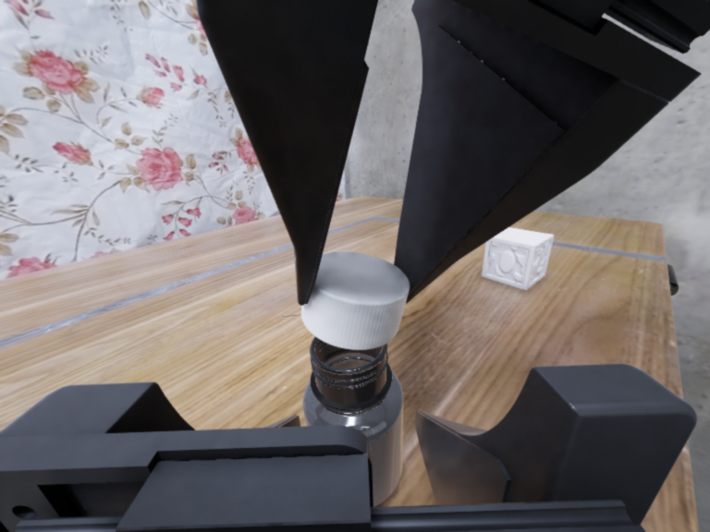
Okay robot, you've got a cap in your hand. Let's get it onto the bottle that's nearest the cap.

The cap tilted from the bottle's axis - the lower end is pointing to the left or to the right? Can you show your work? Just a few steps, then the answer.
Lower end at (350, 315)
10 mm back along its center line: (354, 293)
If it were straight, that would be at (348, 292)
The difference has a component of 5.7 px to the right
At about 2.72 px/mm, that's 5.7 / 2.72 = 2.1 mm
Its tail end leans asin(2.1 / 10) = 12° that way, so its lower end points to the left
Answer: left

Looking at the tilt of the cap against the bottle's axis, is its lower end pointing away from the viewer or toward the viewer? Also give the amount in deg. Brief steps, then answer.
Lower end at (350, 315)
10 mm back along its center line: (354, 293)
If it were straight, that would be at (348, 292)
The difference has a component of 0.9 px toward the viewer
At about 1.3 px/mm, that's 0.9 / 1.3 = 0.7 mm
Its tail end leans asin(0.7 / 10) = 4° that way, so its lower end points away from the viewer
Answer: 4° away

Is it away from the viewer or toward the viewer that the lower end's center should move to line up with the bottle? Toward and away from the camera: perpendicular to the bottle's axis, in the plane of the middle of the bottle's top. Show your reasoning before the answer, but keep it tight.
Lower end at (350, 315), bottle at (348, 342)
Gap along the axis ≈ 17.8 mm
Pushed straight on, it lands at (353, 352)
Its miss has a component of 9.6 px toward the viewer
Scale that way ≈ 1.58 px/mm
Offset = 9.6 / 1.58 = 6.1 mm
Answer: away
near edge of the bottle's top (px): (350, 371)
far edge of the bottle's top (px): (346, 320)
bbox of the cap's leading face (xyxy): [301, 289, 398, 350]
